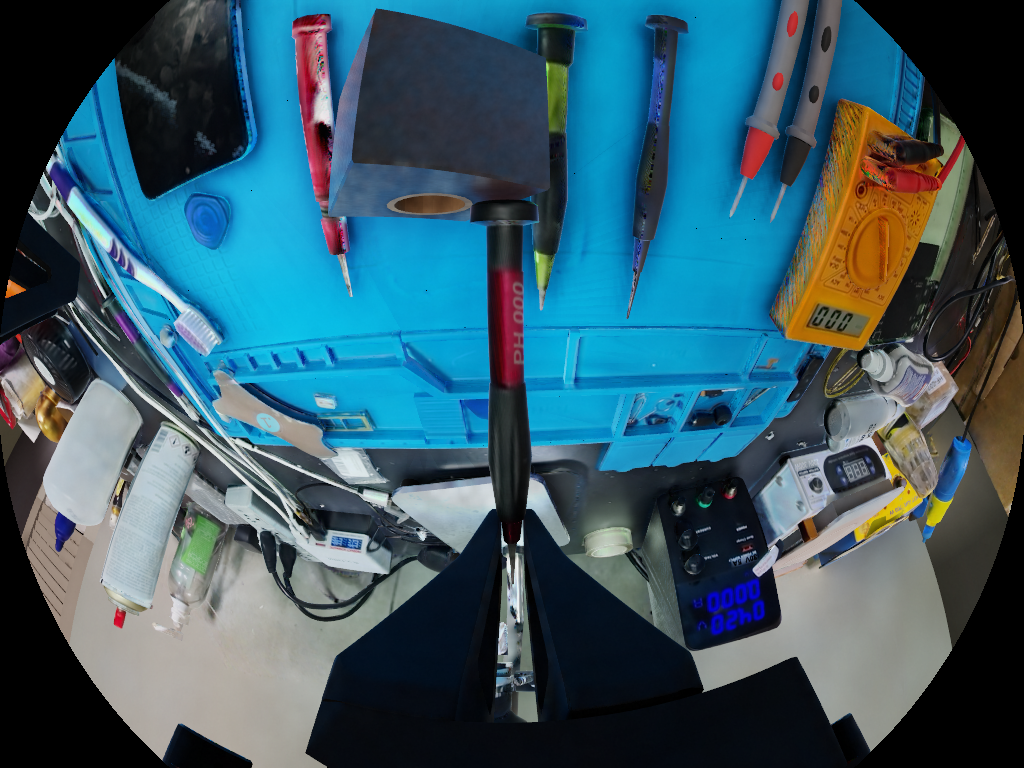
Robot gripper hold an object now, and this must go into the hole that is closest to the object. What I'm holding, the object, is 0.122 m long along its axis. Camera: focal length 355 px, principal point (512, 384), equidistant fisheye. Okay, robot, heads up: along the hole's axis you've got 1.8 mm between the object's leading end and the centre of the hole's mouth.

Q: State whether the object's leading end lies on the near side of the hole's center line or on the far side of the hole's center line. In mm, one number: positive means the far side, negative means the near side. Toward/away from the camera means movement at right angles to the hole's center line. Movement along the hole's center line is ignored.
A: -8.1
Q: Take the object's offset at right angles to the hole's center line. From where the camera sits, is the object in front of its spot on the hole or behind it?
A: in front
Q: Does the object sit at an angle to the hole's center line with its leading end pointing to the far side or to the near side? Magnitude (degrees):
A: 9° to the near side
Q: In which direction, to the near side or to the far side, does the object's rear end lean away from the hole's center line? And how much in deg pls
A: 9° to the far side
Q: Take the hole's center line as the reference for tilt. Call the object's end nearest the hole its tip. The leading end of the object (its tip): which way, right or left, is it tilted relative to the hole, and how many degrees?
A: Left, 2°
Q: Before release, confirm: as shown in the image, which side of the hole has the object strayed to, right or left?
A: Right
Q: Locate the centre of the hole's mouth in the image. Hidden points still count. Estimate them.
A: (429, 205)
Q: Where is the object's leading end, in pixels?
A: (504, 202)
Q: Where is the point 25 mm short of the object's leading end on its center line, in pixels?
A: (506, 314)
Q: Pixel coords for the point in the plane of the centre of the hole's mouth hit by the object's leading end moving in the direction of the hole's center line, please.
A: (504, 195)
